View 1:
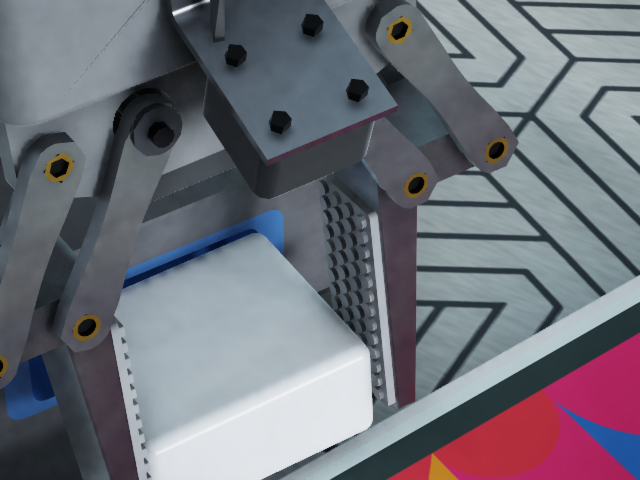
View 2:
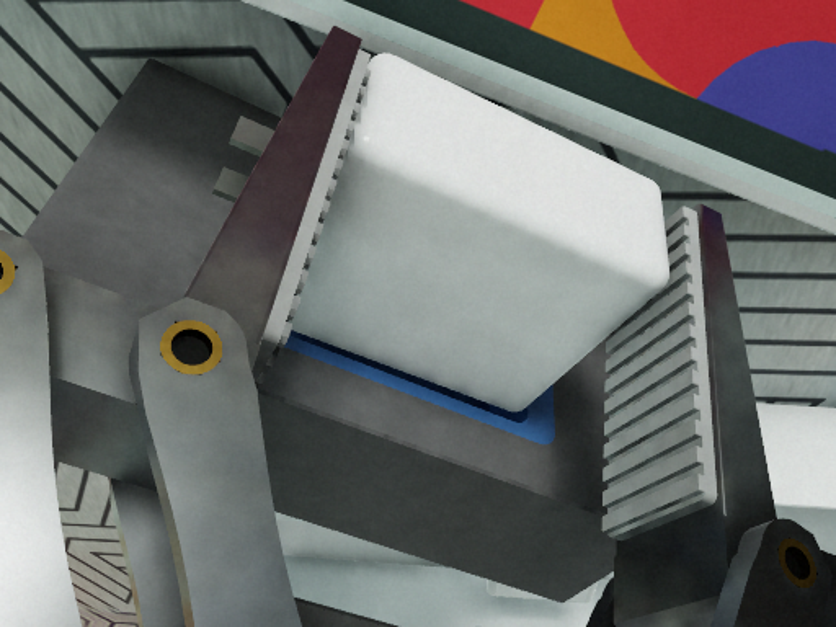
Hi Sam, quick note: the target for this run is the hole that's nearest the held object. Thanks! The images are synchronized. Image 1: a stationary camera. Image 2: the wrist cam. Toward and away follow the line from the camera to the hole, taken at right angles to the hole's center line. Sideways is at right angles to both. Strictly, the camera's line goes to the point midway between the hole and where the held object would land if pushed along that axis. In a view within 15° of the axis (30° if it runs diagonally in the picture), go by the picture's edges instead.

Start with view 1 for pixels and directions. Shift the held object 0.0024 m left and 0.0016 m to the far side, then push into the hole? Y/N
No. Tilt the held object's tail end 3° left and 5° to the far side, pivoting on its leading end. Then make that move, and push it straight in.
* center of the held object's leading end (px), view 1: (156, 311)
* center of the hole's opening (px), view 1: (146, 314)
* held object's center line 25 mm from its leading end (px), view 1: (208, 373)
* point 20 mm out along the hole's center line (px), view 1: (186, 370)
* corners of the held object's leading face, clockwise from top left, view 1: (40, 319), (258, 226), (265, 304), (54, 397)
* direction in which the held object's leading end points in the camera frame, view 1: [-0.52, -0.54, 0.66]
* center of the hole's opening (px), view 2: (406, 326)
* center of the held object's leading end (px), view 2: (403, 325)
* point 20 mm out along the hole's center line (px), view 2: (449, 266)
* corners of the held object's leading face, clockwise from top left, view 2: (290, 232), (522, 326), (517, 418), (259, 323)
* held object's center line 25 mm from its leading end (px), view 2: (456, 254)
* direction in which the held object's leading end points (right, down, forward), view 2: [-0.42, 0.54, 0.73]
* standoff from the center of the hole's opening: 0.0023 m
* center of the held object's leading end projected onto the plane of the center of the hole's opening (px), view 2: (398, 331)
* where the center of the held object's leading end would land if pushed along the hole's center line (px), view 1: (152, 305)
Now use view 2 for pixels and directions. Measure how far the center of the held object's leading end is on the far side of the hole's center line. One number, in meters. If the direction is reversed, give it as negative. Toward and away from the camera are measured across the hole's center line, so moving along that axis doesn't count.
-0.0028
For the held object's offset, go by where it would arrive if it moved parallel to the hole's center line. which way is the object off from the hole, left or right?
left
